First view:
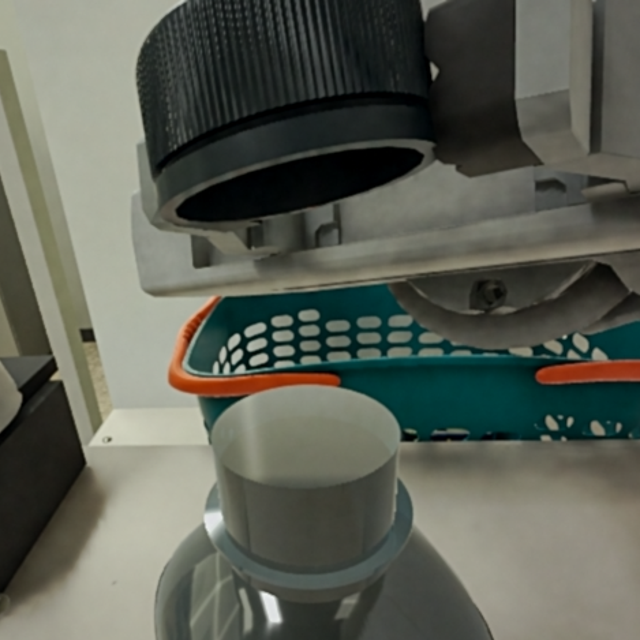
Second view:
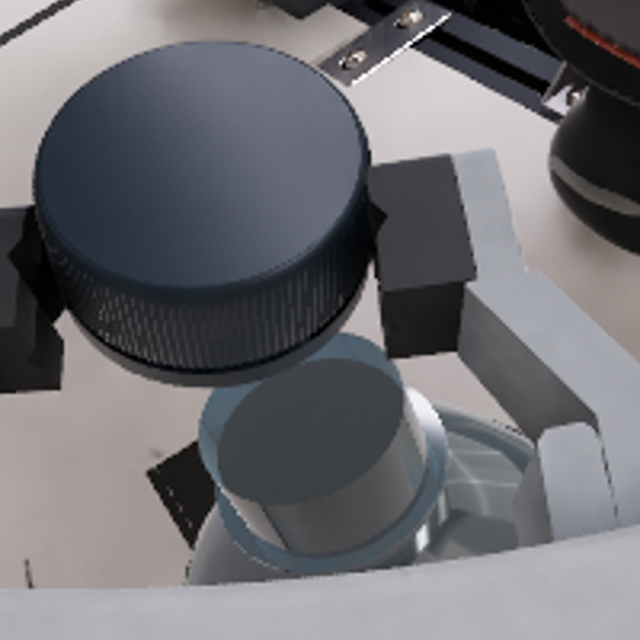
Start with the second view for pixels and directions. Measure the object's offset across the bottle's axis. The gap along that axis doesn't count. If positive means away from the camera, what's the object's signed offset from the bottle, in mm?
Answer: -2 mm

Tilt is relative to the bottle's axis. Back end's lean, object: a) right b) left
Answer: a

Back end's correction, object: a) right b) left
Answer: b

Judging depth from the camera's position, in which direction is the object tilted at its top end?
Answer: Toward the camera's position
